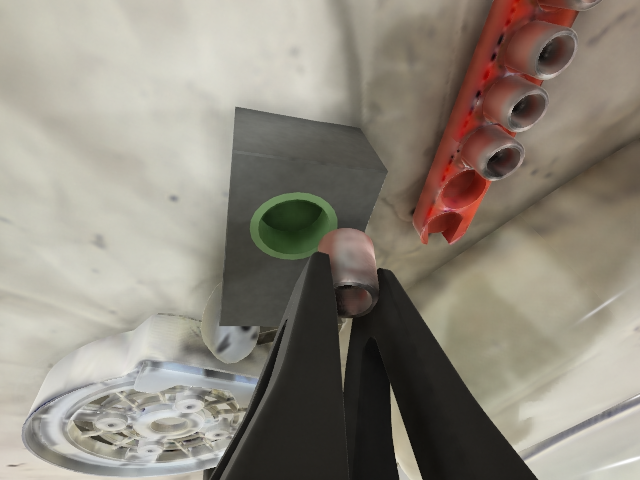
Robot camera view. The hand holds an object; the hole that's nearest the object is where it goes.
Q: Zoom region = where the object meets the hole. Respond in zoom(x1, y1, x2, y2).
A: zoom(220, 160, 490, 430)
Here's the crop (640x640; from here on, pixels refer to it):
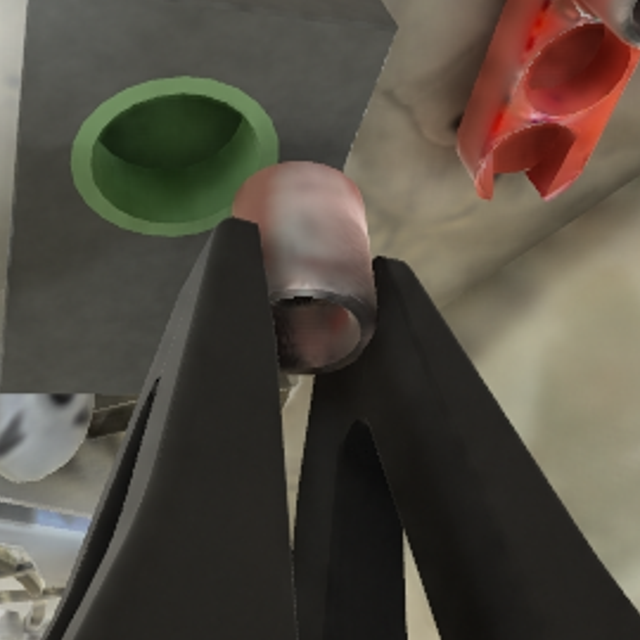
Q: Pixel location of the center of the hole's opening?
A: (176, 162)
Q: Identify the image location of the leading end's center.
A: (297, 211)
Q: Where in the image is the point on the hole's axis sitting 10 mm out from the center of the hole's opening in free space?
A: (187, 224)
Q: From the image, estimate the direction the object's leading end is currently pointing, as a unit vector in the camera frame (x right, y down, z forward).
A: [0.01, -0.65, 0.76]
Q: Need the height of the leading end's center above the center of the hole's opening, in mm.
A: 6.7 mm
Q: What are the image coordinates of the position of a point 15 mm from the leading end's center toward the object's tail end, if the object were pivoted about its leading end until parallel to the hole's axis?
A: (333, 318)
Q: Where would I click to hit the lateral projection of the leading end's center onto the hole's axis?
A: (183, 202)
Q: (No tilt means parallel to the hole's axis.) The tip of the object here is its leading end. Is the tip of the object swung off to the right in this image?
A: Yes.
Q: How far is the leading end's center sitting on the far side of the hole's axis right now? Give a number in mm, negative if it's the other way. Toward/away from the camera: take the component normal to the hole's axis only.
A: 5.2
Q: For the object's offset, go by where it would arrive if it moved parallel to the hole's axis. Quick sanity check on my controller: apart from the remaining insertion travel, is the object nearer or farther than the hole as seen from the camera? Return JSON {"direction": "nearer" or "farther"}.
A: {"direction": "farther"}
